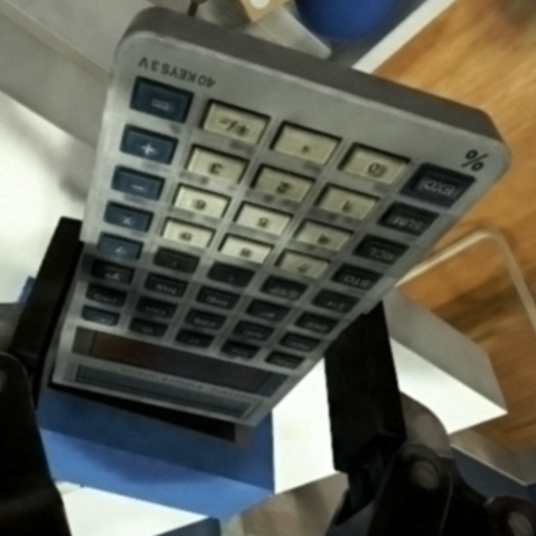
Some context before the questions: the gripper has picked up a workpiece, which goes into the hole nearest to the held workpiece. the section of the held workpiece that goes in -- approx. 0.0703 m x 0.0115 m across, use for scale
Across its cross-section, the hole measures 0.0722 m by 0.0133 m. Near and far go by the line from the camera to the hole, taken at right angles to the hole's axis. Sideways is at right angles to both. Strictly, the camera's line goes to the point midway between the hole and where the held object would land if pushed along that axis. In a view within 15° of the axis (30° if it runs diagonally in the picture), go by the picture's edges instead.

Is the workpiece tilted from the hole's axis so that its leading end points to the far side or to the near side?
Far side
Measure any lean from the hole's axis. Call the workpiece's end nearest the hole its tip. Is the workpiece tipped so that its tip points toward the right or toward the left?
Its tip points toward the right.
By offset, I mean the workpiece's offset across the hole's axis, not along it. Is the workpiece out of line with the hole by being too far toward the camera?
Yes
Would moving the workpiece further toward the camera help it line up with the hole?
No
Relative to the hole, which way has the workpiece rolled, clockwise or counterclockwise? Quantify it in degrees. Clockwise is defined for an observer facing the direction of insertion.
Clockwise, 1°
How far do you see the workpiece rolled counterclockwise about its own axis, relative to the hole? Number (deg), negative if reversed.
-1
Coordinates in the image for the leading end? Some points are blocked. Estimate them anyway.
(159,389)
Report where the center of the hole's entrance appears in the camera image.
(148,398)
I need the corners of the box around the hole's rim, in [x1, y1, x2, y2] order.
[46, 352, 235, 442]
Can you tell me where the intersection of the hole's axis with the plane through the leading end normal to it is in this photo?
(162,384)
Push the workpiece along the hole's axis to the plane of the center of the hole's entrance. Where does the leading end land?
(144,404)
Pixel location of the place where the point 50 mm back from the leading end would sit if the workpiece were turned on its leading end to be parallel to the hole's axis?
(231,316)
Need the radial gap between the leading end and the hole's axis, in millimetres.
2.6 mm
